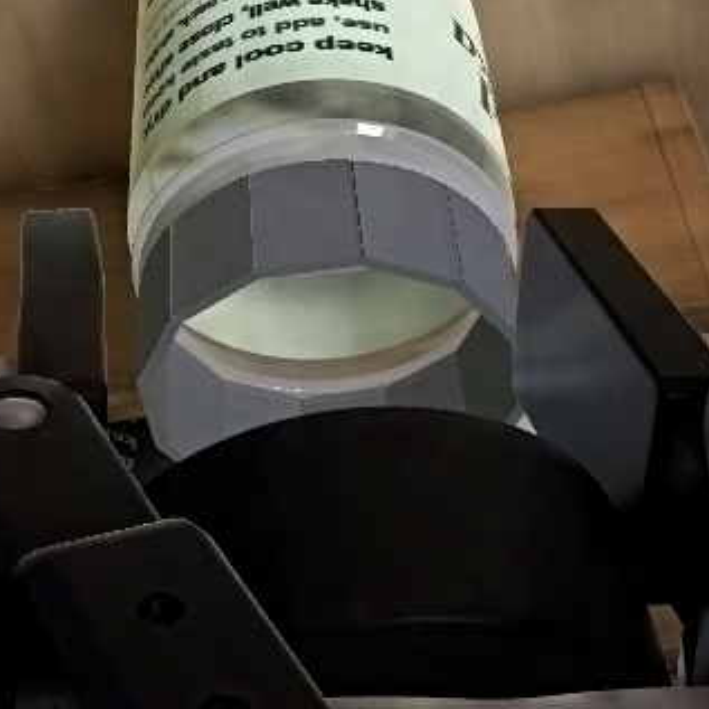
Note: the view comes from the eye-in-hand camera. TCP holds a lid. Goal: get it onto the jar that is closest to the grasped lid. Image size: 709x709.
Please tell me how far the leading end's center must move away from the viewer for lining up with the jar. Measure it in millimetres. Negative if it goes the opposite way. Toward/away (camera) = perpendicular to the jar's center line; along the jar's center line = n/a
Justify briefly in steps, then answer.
Leading end at (348, 587), jar at (335, 394)
Gap along the axis ≈ 31.7 mm
Pushed straight on, it lands at (323, 316)
Its miss has a component of 78.5 px toward the viewer
Scale that way ≈ 6.21 px/mm
Offset = 78.5 / 6.21 = 12.6 mm
=> 12.6

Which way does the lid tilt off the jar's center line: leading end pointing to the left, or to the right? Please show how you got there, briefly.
Leading end at (348, 587)
10 mm back along its center line: (367, 691)
If it were straight, that would be at (358, 693)
The difference has a component of 9.3 px to the right
At about 11.95 px/mm, that's 9.3 / 11.95 = 0.8 mm
Its tail end leans asin(0.8 / 10) = 5° that way, so its leading end points to the left
=> left
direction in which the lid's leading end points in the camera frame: [-0.06, -0.58, 0.81]
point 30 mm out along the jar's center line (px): (359, 647)
